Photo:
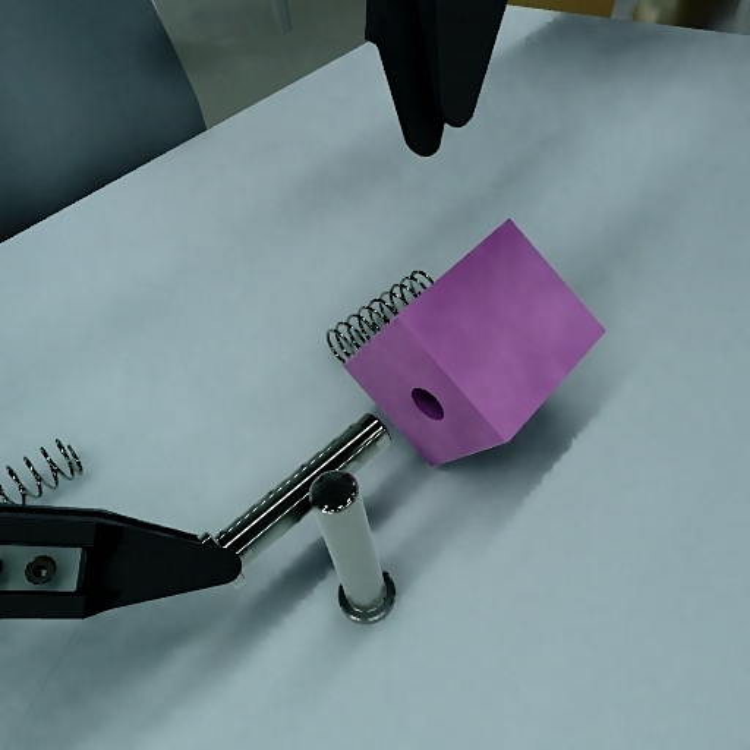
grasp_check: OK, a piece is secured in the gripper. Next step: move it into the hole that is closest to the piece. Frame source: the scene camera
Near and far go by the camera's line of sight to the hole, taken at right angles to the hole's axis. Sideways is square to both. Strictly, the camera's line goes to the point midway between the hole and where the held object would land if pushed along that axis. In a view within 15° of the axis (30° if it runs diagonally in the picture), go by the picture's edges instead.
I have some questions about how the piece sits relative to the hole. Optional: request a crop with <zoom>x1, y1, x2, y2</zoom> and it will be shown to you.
<zoom>220, 300, 490, 570</zoom>
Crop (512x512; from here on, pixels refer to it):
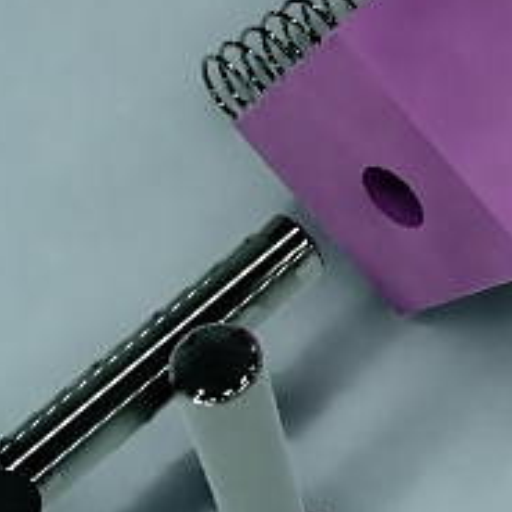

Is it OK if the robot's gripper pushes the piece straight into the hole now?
Not yet. Tilt the piece's rear end 4 degrees toward the bottom of the picture and 5 degrees toward the viewer, pivoting on its leading end. Shift the piece 5.2 mm toward the bottom of the picture and 2.3 mm toward the viewer. Then slide it straight in.
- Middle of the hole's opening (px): (392, 197)
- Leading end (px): (301, 240)
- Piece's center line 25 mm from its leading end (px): (178, 344)
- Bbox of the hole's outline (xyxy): [362, 166, 423, 227]
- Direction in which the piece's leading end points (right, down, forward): [0.73, -0.58, 0.36]
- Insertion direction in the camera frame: [0.66, -0.60, 0.45]
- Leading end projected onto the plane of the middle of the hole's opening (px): (365, 179)
